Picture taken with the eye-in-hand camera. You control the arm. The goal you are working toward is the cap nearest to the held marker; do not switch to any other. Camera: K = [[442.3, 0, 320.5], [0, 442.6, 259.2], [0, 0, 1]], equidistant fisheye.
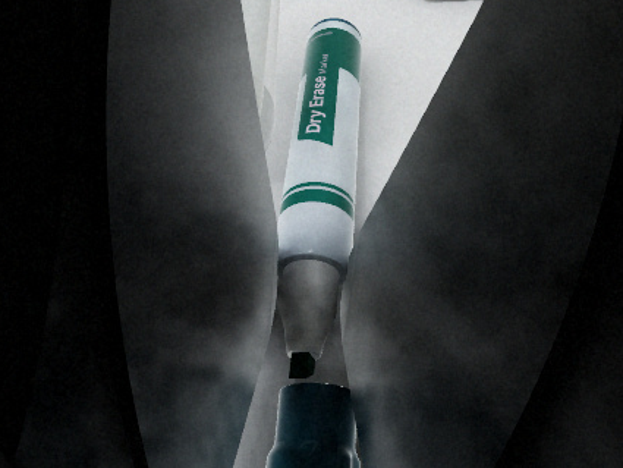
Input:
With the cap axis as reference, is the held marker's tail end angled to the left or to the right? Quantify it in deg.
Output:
right, 1°

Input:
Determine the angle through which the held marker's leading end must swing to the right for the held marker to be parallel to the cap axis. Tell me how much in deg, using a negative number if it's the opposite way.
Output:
1

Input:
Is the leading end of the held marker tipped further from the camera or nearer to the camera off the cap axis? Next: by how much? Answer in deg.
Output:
0°

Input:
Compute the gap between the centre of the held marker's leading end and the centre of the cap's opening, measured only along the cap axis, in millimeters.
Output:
2.2 mm

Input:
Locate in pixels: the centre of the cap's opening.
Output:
(318, 393)

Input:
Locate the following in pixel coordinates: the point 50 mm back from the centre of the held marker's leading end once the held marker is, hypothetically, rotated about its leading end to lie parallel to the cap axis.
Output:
(317, 177)

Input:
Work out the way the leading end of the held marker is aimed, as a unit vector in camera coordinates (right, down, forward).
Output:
[-0.07, 0.84, -0.54]

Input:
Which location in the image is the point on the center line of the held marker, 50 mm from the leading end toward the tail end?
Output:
(319, 177)

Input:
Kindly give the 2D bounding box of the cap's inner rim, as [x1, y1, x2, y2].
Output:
[284, 383, 352, 401]

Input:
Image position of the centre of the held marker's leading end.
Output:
(300, 380)

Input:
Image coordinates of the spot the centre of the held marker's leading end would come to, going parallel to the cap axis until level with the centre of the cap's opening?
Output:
(299, 392)

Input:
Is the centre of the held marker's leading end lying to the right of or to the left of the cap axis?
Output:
left

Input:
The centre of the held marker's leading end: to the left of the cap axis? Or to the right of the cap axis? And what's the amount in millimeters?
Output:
left, 3.5 mm

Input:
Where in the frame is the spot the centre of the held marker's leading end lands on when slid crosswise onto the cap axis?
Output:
(319, 381)
